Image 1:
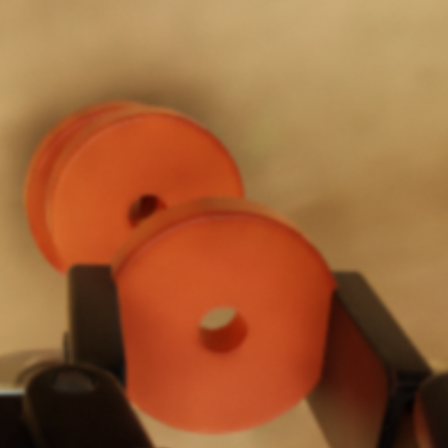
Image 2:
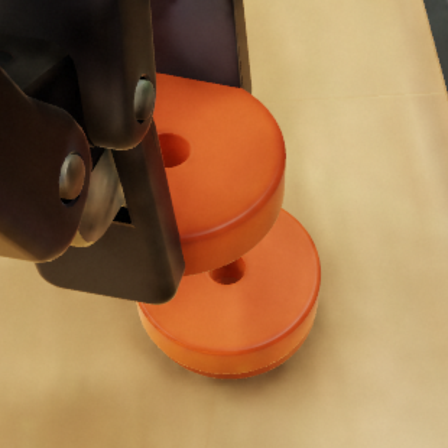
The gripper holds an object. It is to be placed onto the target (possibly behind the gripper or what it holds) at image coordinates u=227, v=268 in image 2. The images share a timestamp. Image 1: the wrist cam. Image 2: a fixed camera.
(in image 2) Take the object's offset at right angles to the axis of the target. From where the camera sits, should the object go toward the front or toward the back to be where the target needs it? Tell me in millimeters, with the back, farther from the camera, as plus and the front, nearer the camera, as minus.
+2 mm
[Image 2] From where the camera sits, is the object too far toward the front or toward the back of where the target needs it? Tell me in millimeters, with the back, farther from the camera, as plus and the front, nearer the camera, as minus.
-2 mm
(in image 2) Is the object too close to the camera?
Yes.
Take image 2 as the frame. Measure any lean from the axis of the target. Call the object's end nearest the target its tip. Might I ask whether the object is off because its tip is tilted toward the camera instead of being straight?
Yes
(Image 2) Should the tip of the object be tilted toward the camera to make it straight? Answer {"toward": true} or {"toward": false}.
{"toward": false}
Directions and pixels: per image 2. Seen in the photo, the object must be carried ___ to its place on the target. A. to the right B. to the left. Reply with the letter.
A
